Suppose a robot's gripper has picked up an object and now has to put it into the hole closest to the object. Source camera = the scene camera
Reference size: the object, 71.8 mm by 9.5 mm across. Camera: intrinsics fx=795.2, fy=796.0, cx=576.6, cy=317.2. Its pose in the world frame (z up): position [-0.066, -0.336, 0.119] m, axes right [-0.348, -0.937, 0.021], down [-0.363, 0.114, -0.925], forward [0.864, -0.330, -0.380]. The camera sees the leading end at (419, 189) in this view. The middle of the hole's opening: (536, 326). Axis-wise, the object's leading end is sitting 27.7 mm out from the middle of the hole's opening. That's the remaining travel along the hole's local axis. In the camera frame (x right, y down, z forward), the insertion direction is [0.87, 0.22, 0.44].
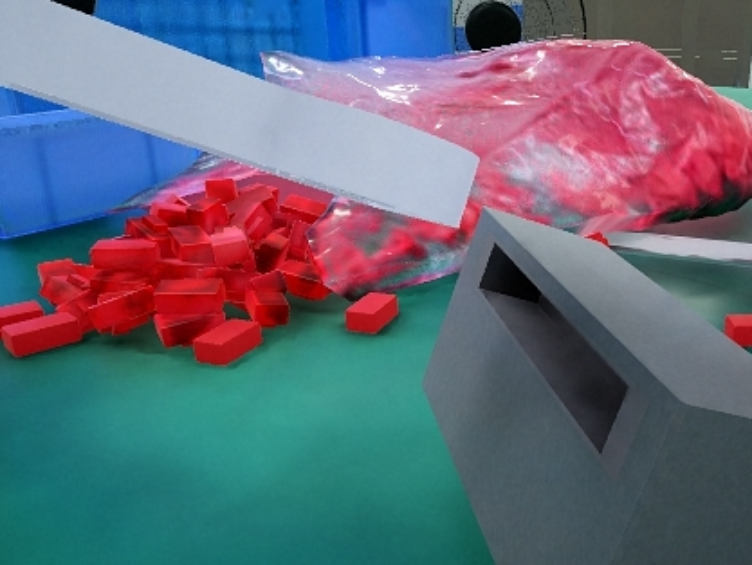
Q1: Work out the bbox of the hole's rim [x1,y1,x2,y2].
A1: [478, 241, 629, 454]
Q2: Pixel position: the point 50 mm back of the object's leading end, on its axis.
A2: (74, 70)
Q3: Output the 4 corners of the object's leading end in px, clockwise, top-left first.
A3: (390, 162), (487, 159), (465, 230), (376, 207)
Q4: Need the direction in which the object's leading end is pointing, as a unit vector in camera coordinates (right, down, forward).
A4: [0.86, 0.25, 0.44]
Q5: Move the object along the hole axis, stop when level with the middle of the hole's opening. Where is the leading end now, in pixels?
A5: (566, 234)
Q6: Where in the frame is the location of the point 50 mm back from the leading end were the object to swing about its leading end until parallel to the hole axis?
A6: (71, 80)
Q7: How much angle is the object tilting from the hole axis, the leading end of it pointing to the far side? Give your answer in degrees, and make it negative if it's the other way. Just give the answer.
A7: 0
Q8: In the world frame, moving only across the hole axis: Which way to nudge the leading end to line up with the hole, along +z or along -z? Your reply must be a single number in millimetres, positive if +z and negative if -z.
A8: -16.3
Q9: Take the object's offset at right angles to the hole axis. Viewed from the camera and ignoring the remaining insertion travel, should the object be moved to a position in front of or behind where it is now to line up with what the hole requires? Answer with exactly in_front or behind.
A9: behind
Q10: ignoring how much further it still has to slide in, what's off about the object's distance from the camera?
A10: it's too close
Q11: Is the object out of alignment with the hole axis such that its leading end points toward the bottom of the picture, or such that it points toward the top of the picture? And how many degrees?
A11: Down, 2°
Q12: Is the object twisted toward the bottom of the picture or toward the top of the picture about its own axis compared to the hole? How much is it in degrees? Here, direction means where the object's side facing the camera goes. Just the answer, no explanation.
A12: Up, 12°
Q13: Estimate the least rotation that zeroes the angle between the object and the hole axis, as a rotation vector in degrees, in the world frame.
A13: [-2, 0, 1]
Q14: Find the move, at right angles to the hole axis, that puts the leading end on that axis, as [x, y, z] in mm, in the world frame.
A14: [-2.0, 6.2, -16.3]
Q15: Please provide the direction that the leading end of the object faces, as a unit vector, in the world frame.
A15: [-0.01, -0.92, -0.38]
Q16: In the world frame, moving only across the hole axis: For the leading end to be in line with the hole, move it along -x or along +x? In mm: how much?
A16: -x, 2.0 mm
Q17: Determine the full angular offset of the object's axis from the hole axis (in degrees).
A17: 2°
